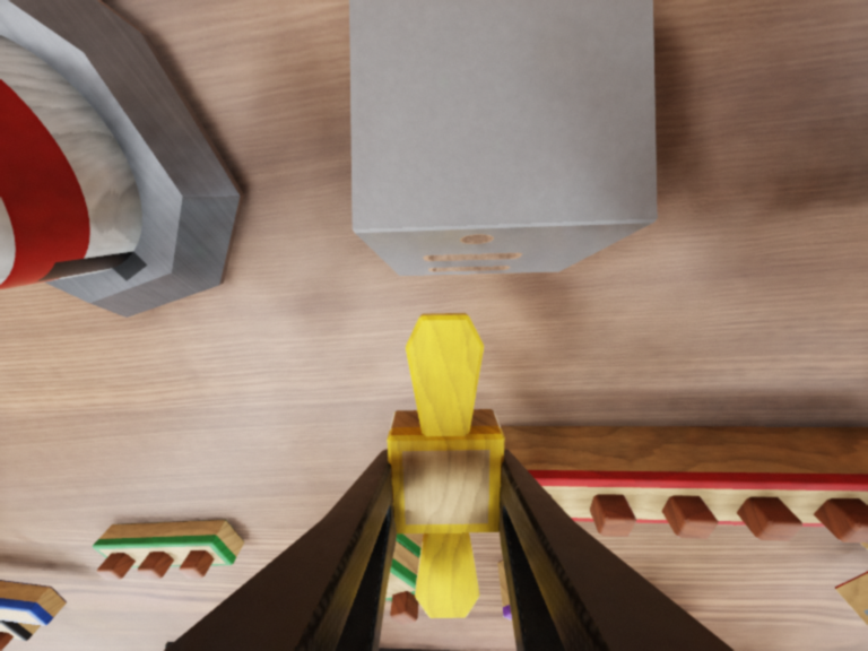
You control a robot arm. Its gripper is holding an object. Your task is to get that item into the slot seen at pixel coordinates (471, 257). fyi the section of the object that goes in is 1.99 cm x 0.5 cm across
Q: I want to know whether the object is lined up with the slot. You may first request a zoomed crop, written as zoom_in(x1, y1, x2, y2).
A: zoom_in(160, 181, 630, 651)
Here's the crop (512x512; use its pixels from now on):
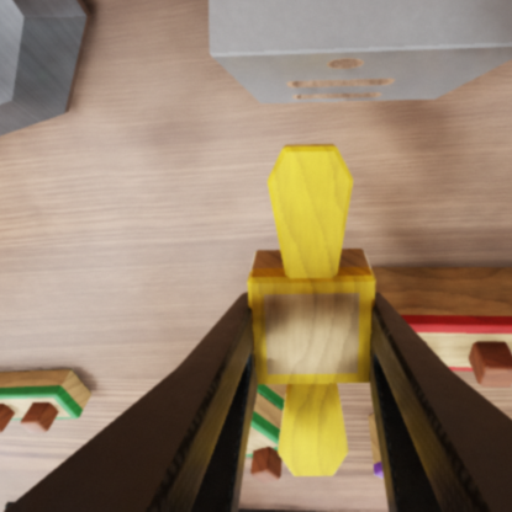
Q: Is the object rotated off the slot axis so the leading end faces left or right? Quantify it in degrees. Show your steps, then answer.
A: Leading end at (309, 145)
50 mm back along its center line: (311, 332)
If it were straight, that would be at (312, 362)
The difference has a component of 2.8 px left
At about 4.07 px/mm, that's 2.8 / 4.07 = 0.7 mm
Its back end leans asin(0.7 / 50) = 1° that way, so its leading end points right
Answer: 1° right
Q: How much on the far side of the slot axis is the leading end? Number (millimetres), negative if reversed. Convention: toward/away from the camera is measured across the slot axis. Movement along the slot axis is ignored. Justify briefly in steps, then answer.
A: Leading end at (309, 145), slot at (339, 83)
Gap along the axis ≈ 13.3 mm
Pushed straight in, it lands at (308, 87)
Its miss has a component of 3.6 px farther from the camera
Scale that way ≈ 0.98 px/mm
Offset = 3.6 / 0.98 = 3.7 mm
Answer: 3.7
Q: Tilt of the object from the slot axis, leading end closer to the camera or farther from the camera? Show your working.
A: Leading end at (309, 145)
50 mm back along its center line: (311, 332)
If it were straight, that would be at (312, 362)
The difference has a component of 24.8 px farther from the camera
At about 2.28 px/mm, that's 24.8 / 2.28 = 10.9 mm
Its back end leans asin(10.9 / 50) = 13° that way, so its leading end points closer to the camera
Answer: closer
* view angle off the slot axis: 77°
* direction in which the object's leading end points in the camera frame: [-0.02, -0.98, -0.21]
